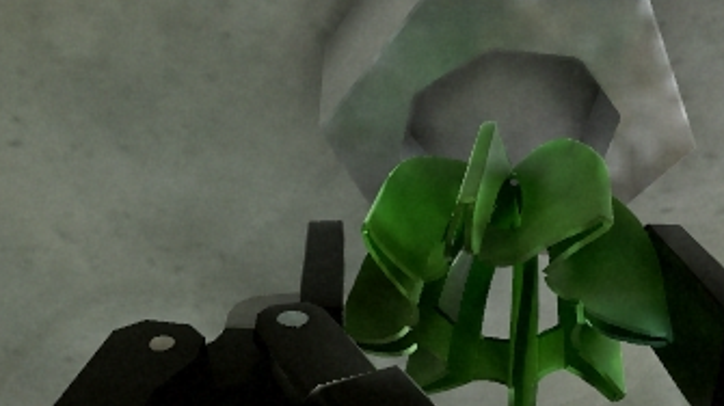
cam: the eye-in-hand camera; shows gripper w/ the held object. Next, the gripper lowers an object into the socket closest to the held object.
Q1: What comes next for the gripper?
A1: Tilt the object's tail end 11° to the right and 10° away from the viewer, pivoting on its leading end. Shift the object 0.5 mm to the right and 2.4 mm toward the viewer. Then guide it straight in.

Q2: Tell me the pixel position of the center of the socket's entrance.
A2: [507, 139]

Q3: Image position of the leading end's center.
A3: [514, 182]

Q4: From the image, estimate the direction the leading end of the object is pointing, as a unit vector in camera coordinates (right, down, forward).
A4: [0.27, -0.53, 0.80]

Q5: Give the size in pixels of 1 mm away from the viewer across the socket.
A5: 3.2

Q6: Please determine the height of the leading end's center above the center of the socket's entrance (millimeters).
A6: 12.9

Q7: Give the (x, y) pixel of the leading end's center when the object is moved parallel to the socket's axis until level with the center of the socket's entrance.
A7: [506, 147]

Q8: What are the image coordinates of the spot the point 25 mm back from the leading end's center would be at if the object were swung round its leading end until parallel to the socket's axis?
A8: [531, 261]
